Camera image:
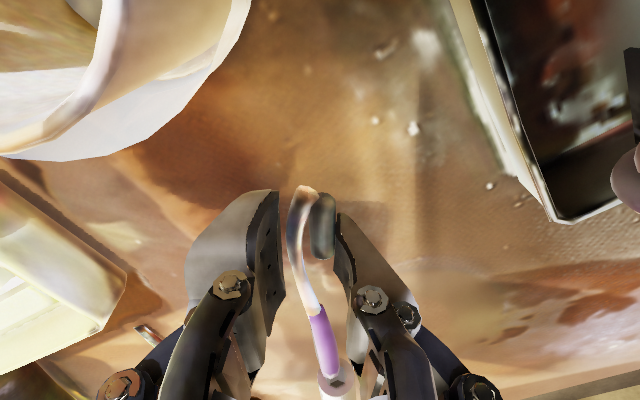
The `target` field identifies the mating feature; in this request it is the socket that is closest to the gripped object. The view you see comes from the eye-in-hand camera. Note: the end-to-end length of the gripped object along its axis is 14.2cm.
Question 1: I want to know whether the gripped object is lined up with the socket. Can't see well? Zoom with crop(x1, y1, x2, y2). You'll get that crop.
crop(290, 300, 390, 400)
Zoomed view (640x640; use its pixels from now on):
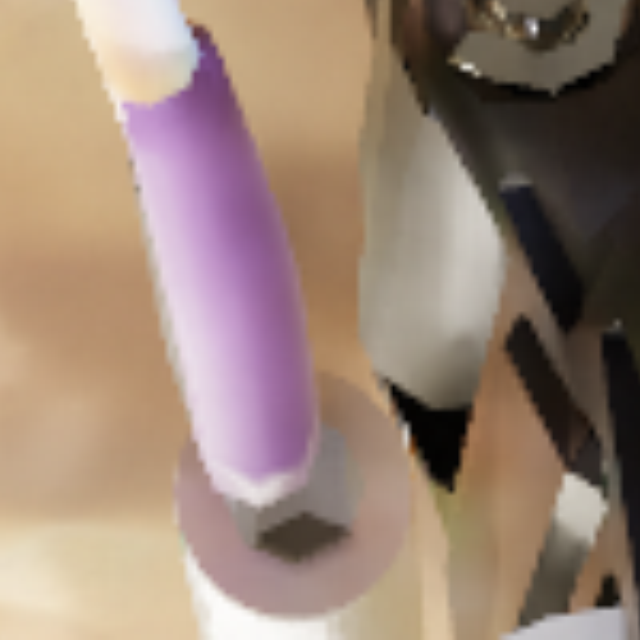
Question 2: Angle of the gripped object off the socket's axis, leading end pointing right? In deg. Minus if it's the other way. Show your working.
Leading end at (259, 440)
50 mm back along its center line: (211, 158)
If it were straight, that would be at (214, 163)
The difference has a component of 2.7 px left
At about 11.27 px/mm, that's 2.7 / 11.27 = 0.2 mm
Its back end leans asin(0.2 / 50) = 0° that way
Answer: 0
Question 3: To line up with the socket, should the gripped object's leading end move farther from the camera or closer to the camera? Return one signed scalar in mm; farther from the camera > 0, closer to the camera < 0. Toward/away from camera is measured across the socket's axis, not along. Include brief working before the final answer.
Leading end at (259, 440), socket at (293, 486)
Gap along the axis ≈ 0.7 mm
Pushed straight in, it lands at (259, 443)
Its miss has a component of 47.7 px farther from the camera
Scale that way ≈ 10.16 px/mm
Offset = 47.7 / 10.16 = 4.7 mm
Answer: -4.7
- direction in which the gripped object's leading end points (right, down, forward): [0.10, 0.82, 0.56]
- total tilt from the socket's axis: 1°
